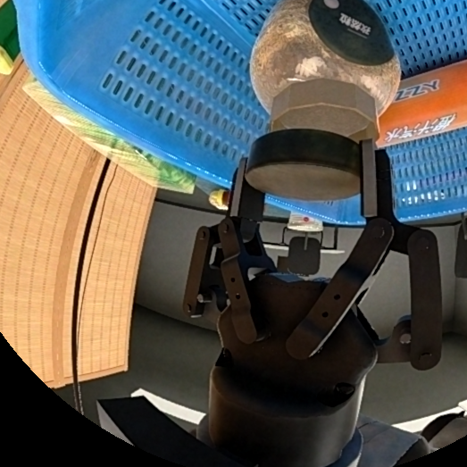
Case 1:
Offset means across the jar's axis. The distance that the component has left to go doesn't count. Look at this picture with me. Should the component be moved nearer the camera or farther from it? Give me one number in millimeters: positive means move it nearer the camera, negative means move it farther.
+14.7 mm

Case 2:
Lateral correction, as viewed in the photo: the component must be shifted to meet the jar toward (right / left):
Right

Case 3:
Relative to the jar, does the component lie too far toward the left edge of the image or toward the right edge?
It lies too far toward the left edge.
